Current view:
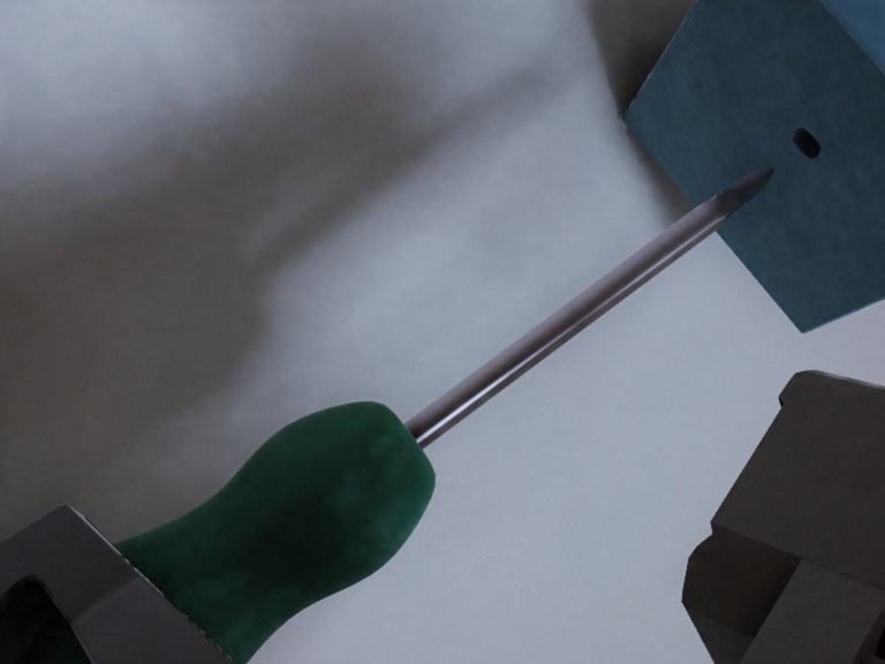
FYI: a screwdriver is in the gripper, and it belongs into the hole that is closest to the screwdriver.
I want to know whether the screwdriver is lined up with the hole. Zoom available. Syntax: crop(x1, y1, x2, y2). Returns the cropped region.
crop(660, 90, 880, 310)
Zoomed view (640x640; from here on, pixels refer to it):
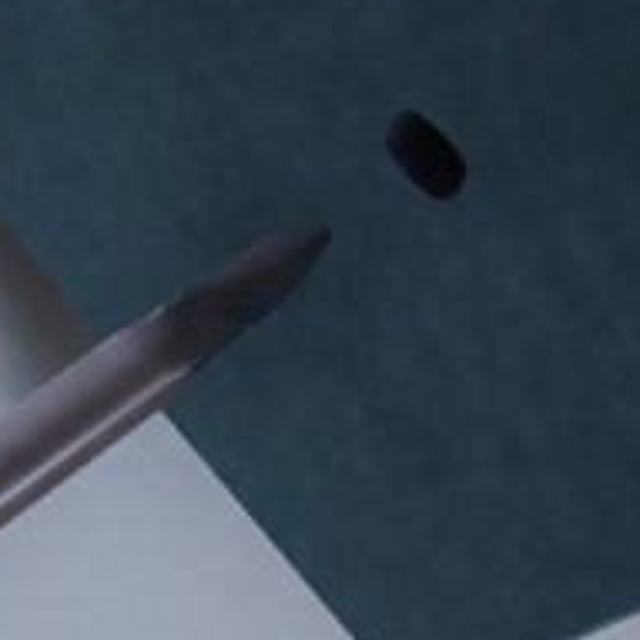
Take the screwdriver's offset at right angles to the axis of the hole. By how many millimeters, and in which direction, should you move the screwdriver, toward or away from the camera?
4.1 mm toward the camera
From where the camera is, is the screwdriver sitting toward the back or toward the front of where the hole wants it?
back
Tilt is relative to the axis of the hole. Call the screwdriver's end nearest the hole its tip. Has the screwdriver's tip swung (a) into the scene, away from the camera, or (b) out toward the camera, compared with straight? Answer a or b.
b
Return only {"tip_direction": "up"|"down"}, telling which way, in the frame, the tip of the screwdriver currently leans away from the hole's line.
{"tip_direction": "down"}
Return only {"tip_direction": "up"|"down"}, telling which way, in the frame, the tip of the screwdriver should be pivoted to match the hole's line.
{"tip_direction": "up"}
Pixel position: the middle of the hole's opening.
[424, 155]
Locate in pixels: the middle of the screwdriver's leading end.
[326, 230]
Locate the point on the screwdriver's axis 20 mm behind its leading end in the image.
[58, 430]
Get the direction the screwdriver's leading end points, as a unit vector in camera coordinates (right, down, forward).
[0.80, -0.58, 0.14]
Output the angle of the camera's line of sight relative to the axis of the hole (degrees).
58.4 degrees
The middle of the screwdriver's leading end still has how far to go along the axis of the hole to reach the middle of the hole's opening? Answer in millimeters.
5.2 mm
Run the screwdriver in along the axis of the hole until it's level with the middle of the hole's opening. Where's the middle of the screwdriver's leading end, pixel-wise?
[392, 179]
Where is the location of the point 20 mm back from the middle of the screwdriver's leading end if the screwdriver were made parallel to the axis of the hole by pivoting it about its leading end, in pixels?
[68, 434]
